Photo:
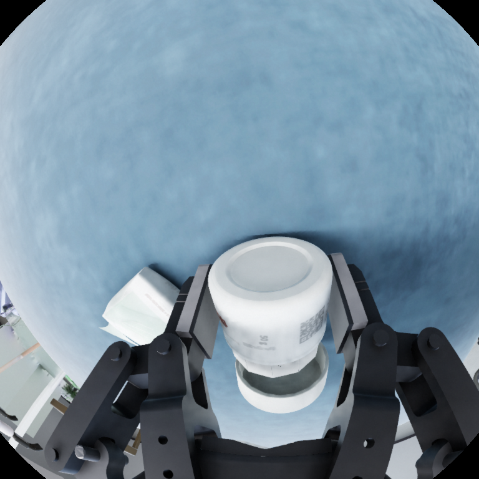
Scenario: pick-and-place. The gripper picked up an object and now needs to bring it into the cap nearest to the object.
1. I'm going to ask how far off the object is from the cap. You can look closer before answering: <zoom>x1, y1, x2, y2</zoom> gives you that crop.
<zoom>160, 200, 390, 430</zoom>
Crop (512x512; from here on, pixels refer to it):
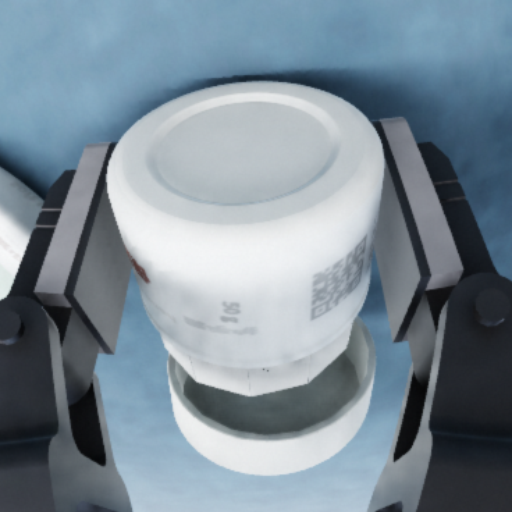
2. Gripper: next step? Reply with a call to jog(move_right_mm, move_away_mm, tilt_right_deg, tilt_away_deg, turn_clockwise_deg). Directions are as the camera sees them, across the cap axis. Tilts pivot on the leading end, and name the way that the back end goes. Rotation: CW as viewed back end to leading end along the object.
jog(3.2, -3.6, 1, 8, 0)
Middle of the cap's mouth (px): [271, 353]
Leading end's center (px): [257, 309]
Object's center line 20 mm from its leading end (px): [253, 254]
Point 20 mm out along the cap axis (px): [271, 298]
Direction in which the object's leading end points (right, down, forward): [0.16, 0.88, 0.44]
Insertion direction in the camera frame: [0.12, 0.94, 0.32]
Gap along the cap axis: 13 mm
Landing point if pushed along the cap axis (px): [258, 343]
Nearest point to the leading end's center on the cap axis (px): [271, 319]
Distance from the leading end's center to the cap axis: 5 mm
